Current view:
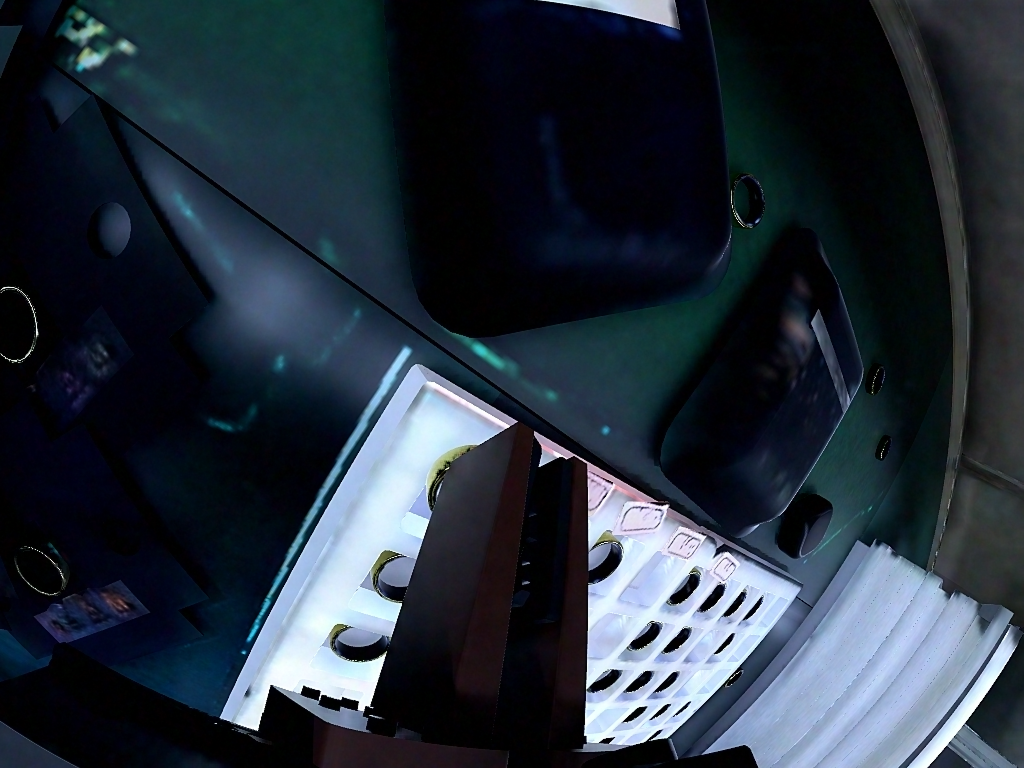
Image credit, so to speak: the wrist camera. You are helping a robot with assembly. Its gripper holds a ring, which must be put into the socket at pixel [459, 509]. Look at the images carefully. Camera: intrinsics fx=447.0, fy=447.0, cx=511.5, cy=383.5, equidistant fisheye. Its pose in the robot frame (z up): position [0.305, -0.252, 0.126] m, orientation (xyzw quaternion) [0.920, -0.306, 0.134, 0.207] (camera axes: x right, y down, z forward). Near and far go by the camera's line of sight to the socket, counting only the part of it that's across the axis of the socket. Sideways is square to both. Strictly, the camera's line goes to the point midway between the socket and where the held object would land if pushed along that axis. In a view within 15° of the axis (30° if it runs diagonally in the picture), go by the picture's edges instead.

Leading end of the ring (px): [469, 481]
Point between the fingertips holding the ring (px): [514, 467]
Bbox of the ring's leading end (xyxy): [425, 443, 512, 514]
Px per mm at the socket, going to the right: 3.3
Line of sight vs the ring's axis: 37°
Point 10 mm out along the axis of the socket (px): [469, 528]
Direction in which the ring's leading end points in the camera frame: [-0.23, -0.40, 0.89]
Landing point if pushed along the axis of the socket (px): [460, 465]
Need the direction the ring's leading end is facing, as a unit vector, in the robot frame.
[0.17, 0.00, -0.98]
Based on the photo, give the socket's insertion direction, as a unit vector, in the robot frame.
[0.00, 0.00, -1.00]
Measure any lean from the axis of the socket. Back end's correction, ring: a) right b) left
a
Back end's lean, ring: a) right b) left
b
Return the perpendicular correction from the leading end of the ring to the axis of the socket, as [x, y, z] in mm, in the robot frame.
[-8.9, -11.8, 0.0]
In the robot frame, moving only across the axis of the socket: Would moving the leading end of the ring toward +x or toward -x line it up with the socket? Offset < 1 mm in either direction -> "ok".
-x
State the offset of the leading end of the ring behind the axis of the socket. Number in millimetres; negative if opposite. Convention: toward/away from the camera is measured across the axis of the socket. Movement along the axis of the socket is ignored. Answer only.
-13.4
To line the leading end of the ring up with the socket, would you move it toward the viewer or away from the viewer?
Away
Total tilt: 10°
